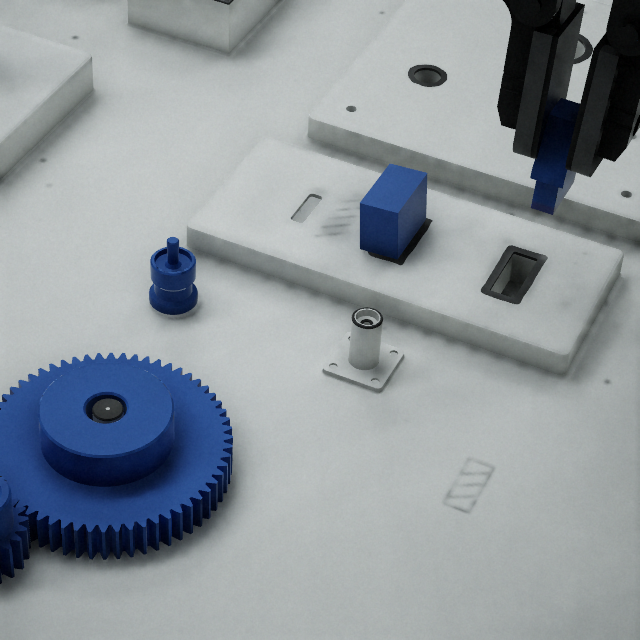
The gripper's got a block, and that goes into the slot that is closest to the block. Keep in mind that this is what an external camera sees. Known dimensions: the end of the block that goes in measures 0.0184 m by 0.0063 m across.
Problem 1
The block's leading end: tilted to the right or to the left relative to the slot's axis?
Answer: left
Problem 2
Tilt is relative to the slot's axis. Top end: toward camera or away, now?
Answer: away
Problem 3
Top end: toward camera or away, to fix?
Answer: toward
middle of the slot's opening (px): (514, 274)
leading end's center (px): (552, 194)
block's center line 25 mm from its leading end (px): (568, 116)
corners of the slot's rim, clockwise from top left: (513, 251), (538, 259), (514, 298), (489, 290)
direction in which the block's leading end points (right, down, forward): [-0.09, 0.78, 0.62]
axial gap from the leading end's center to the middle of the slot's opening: 29.0 mm
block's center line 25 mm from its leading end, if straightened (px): (565, 118)
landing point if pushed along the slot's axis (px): (538, 276)
